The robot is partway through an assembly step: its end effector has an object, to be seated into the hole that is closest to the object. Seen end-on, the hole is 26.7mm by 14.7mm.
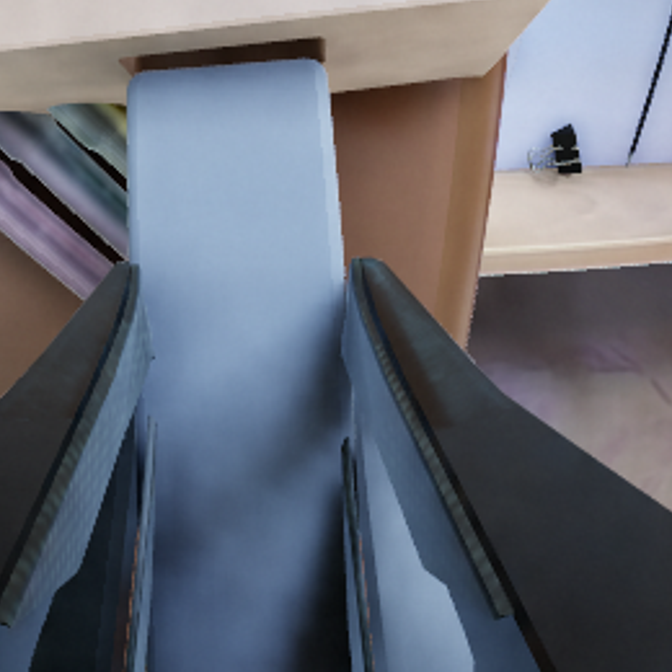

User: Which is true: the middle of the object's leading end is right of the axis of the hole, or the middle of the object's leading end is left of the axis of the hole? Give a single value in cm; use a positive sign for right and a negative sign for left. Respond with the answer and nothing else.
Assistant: 0.02
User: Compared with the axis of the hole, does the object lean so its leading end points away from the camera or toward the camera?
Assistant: away
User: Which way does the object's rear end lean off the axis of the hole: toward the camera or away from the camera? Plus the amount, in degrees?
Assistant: toward, 6°
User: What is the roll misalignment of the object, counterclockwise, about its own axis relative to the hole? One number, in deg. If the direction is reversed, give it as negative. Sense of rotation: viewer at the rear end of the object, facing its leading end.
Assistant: -1
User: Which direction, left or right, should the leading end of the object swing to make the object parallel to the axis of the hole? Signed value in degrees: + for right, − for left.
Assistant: -2
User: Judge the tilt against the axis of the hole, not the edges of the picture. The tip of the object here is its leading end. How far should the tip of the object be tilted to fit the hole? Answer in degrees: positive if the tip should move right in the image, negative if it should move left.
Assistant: -2°
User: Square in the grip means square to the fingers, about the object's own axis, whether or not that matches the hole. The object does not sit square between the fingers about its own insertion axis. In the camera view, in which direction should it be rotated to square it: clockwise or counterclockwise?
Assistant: Clockwise
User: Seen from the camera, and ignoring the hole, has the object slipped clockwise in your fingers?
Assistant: No
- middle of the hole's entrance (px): (225, 61)
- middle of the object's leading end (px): (228, 79)
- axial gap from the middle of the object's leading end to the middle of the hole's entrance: 0.19 cm
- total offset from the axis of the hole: 0.23 cm
